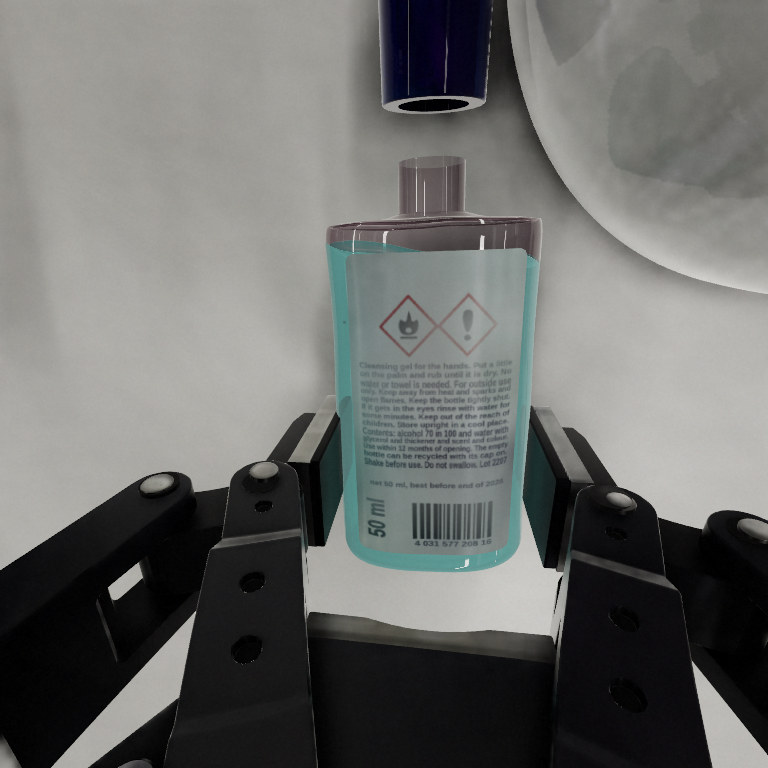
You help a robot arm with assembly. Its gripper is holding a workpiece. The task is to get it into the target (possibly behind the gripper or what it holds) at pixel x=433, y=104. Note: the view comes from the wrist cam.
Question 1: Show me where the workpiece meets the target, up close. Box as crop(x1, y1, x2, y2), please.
crop(230, 0, 660, 430)
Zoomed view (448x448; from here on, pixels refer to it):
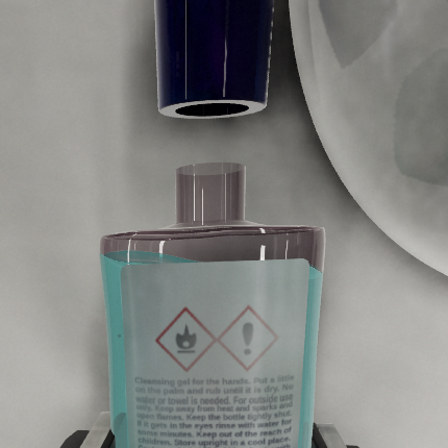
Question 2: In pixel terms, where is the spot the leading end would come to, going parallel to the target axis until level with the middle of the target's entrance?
(210, 107)
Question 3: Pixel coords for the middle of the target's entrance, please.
(211, 109)
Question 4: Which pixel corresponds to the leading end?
(210, 169)
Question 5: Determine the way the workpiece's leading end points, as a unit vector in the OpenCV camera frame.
[-0.03, -0.95, -0.30]
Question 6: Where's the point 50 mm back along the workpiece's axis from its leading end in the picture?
(210, 394)
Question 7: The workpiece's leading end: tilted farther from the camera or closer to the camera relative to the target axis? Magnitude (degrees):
Farther, 5°
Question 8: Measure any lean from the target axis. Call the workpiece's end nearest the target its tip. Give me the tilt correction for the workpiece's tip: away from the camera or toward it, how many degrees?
Toward the camera, 5°
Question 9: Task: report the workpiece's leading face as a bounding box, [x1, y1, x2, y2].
[174, 162, 245, 175]
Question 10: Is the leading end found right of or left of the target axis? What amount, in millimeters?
Left, 0.3 mm
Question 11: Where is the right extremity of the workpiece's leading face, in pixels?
(245, 167)
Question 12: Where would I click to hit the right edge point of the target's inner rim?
(249, 106)
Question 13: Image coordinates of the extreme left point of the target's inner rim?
(174, 111)
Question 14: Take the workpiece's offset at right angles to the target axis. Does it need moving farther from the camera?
Yes.
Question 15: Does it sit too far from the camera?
No.
